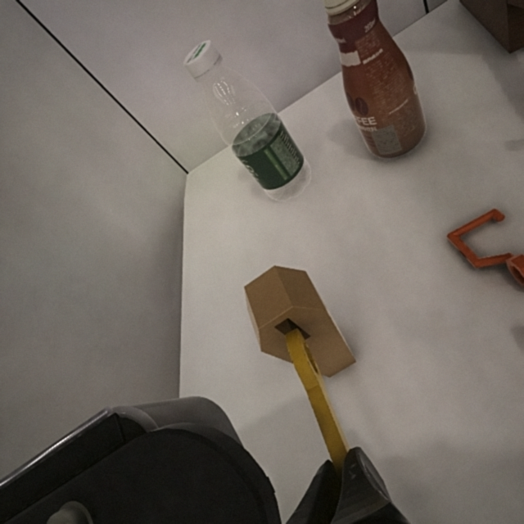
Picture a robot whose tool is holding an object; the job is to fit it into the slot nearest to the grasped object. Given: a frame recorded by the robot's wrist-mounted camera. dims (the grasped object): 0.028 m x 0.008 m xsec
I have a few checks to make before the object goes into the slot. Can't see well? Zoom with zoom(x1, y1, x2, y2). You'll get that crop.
zoom(230, 310, 430, 510)
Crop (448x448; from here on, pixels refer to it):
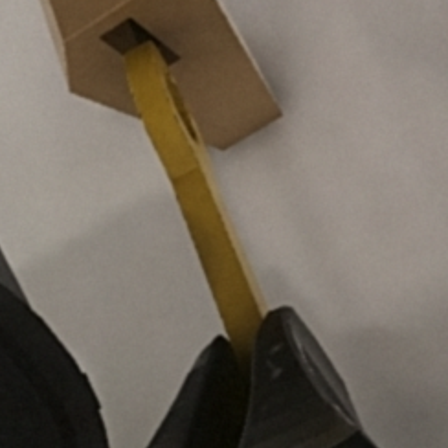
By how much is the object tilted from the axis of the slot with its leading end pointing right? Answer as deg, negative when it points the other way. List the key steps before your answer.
Leading end at x=142, y=51
50 mm back along its center line: x=208, y=220
If it were straight, that would be at x=213, y=222
The difference has a component of 3.9 px left
At about 4.3 px/mm, that's 3.9 / 4.3 = 0.9 mm
Its back end leans asin(0.9 / 50) = 1° that way, so its leading end points right
=> 1
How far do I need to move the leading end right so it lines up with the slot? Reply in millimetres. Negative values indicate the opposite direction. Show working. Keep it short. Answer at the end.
Leading end at x=142, y=51, slot at x=141, y=48
Gap along the axis ≈ 0.8 mm
Pushed straight in, it lands at x=141, y=49
Its miss has a component of 0.6 px left
Scale that way ≈ 3.6 px/mm
Offset = 0.6 / 3.6 = 0.2 mm
=> 0.2
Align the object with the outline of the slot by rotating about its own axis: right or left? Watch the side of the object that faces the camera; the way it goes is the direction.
left
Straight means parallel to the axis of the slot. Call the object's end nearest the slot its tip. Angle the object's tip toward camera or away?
toward
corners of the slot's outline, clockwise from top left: x=98, y=37, x=130, y=16, x=181, y=58, x=151, y=76
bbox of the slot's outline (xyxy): [98, 16, 181, 76]
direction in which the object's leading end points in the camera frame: [-0.24, -0.64, 0.73]
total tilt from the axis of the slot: 3°
